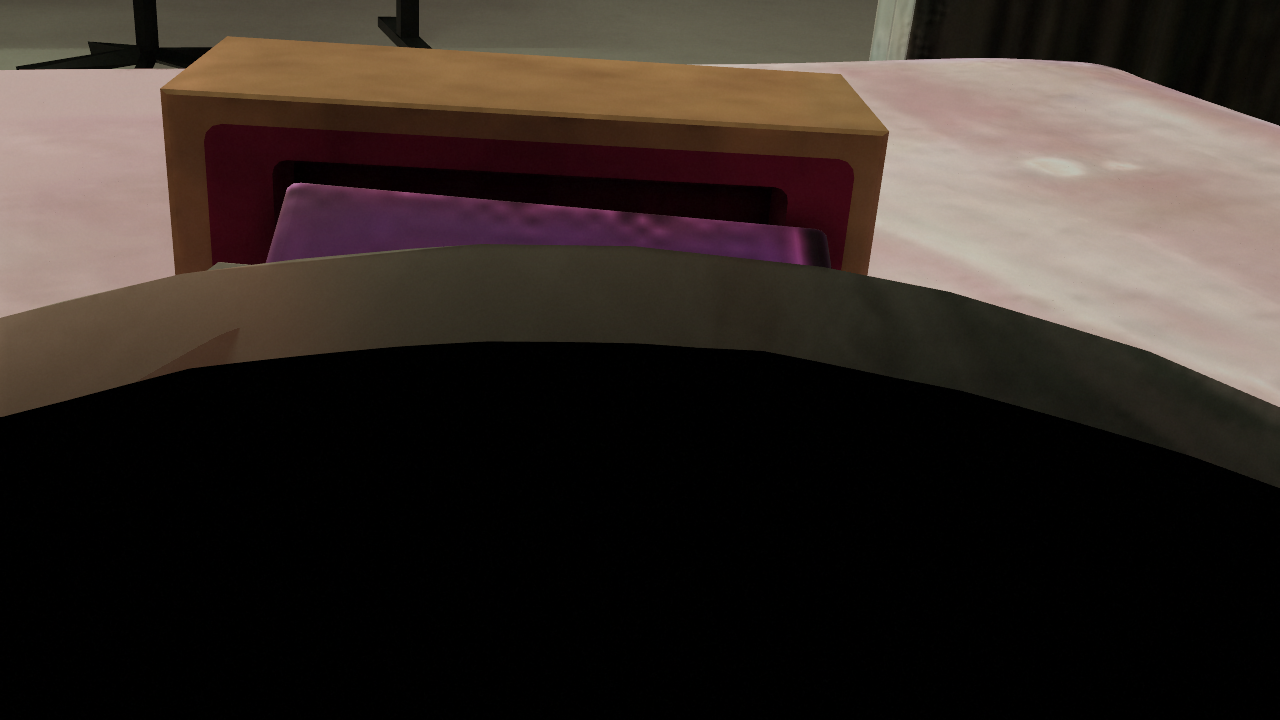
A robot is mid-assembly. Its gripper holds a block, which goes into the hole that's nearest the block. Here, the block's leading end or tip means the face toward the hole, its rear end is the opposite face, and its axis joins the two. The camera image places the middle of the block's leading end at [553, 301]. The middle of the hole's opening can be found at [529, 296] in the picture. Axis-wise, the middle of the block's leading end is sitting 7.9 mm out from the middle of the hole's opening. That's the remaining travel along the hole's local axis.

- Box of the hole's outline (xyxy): [271, 159, 789, 419]
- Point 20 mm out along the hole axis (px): [523, 359]
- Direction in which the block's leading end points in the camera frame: [0.00, -0.73, 0.68]
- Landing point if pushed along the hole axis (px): [554, 278]
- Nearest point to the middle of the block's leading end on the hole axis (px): [527, 319]
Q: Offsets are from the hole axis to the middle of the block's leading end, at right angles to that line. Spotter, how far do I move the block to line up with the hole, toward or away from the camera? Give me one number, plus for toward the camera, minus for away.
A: -2.6 mm
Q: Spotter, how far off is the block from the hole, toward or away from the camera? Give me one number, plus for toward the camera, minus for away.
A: +2.6 mm
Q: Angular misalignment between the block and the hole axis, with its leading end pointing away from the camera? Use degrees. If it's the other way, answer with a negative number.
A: -22
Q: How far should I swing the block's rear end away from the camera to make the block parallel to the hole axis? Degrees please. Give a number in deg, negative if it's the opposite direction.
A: -22
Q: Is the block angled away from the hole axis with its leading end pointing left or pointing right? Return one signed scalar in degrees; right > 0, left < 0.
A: 0
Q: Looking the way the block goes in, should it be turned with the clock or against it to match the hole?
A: Against it
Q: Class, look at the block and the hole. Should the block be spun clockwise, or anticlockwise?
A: anticlockwise
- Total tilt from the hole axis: 22 degrees
